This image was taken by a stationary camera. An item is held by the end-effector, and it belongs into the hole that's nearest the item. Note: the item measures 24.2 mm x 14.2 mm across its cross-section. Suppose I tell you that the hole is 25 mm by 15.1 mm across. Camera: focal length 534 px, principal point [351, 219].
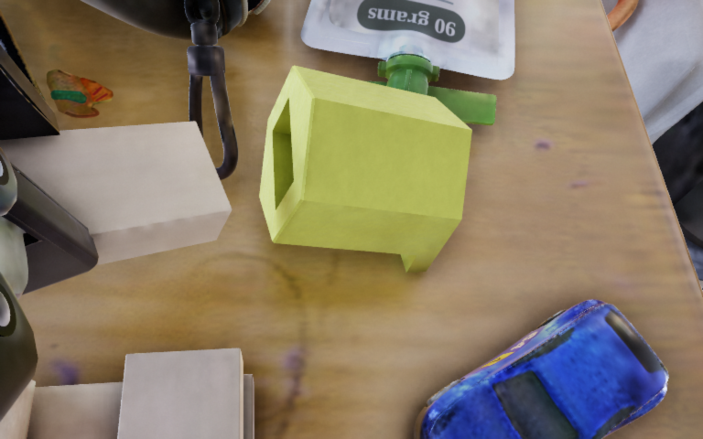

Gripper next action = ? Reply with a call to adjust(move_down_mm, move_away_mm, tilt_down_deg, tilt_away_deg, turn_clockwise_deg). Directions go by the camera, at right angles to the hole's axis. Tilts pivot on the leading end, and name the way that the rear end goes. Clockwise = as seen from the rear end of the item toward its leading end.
adjust(-9.1, 6.2, -14, 14, 3)

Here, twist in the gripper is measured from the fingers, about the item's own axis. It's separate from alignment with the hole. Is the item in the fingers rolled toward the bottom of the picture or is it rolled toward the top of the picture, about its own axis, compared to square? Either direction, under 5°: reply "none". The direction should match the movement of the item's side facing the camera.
none

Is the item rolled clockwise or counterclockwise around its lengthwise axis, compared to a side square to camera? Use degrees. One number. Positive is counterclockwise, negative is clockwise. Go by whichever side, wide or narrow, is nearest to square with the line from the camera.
31
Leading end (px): [206, 181]
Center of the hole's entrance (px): [282, 154]
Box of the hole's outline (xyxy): [272, 96, 293, 211]
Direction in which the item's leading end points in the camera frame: [0.80, -0.17, 0.58]
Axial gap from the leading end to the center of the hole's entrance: 19 mm
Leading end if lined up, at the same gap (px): [207, 142]
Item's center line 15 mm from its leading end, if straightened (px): [136, 172]
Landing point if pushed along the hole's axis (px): [283, 191]
